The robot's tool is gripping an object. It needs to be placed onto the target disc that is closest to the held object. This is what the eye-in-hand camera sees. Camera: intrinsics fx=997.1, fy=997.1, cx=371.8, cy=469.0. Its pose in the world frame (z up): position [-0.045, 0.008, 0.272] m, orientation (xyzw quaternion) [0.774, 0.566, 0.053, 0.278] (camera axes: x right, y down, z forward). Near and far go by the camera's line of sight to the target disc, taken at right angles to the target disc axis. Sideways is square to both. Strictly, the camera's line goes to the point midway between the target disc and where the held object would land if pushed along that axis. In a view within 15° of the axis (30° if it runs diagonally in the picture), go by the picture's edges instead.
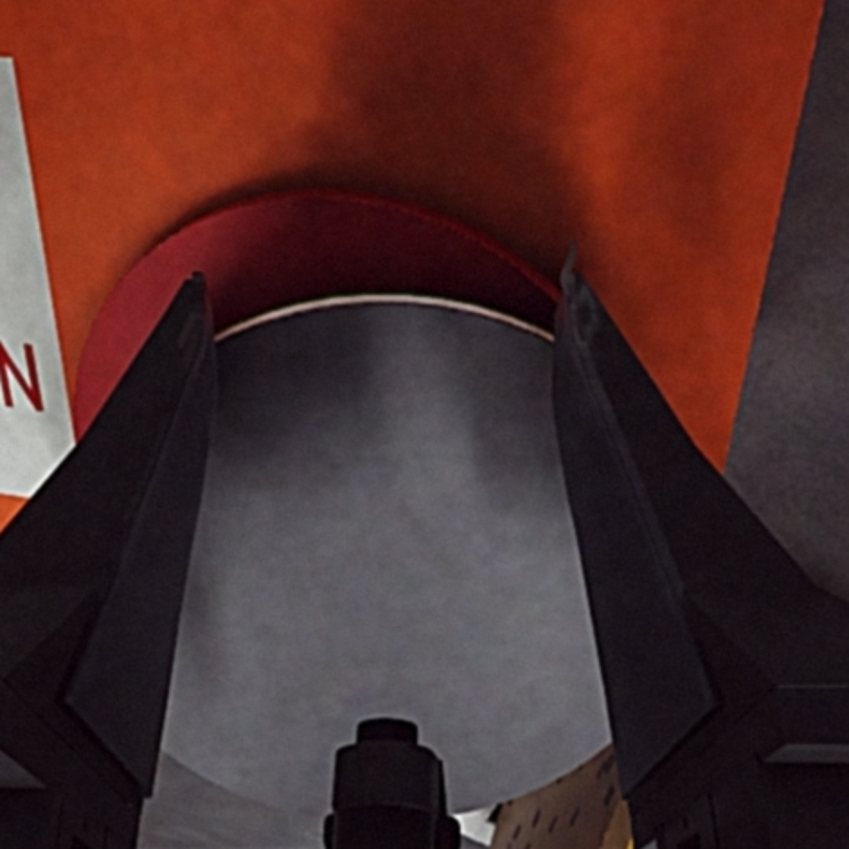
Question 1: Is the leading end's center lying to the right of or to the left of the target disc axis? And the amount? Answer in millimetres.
14.9 mm right
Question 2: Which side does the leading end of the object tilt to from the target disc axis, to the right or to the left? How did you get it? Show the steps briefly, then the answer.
Leading end at (382, 583)
10 mm back along its center line: (382, 616)
If it were straight, that would be at (369, 616)
The difference has a component of 11.9 px to the right
At about 5.71 px/mm, that's 11.9 / 5.71 = 2.1 mm
Its back end leans asin(2.1 / 10) = 12° that way, so its leading end points to the left
So: left
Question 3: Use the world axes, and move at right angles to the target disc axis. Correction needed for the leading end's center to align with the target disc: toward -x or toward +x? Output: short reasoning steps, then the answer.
Move to the right ≈ -14.9 mm, along [0.66, 0.75, 0.00]
Move further from the camera ≈ -5.1 mm, along [0.75, -0.66, 0.00]
x: -14.9 × 0.66 + -5.1 × 0.75 = -13.7 mm
So: -x
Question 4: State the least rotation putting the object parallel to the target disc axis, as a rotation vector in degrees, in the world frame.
[13, -4, 0]
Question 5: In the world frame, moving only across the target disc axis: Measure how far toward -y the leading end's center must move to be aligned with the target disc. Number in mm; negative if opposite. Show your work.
Move to the right ≈ -14.9 mm, along [0.66, 0.75, 0.00]
Move further from the camera ≈ -5.1 mm, along [0.75, -0.66, 0.00]
y: -14.9 × 0.75 + -5.1 × -0.66 = -7.8 mm
So: 7.8
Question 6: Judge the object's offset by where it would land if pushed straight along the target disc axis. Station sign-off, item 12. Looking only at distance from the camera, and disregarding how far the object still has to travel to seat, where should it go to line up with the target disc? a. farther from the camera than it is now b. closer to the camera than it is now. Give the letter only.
b
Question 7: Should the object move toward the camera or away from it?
toward
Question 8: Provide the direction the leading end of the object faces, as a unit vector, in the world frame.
[-0.06, -0.22, -0.97]
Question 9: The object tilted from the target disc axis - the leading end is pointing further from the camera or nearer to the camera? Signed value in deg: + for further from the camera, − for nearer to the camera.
6
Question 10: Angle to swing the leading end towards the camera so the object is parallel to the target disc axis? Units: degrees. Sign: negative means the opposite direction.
6
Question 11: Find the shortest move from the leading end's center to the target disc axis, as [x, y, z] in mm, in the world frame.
[-13.7, -7.9, 0.0]
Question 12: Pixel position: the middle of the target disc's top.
(339, 486)
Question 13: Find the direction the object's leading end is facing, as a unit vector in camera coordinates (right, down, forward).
[0.00, -0.48, 0.87]
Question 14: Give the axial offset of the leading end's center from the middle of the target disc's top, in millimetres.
15.5
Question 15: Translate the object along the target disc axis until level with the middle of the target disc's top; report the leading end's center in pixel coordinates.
(400, 536)
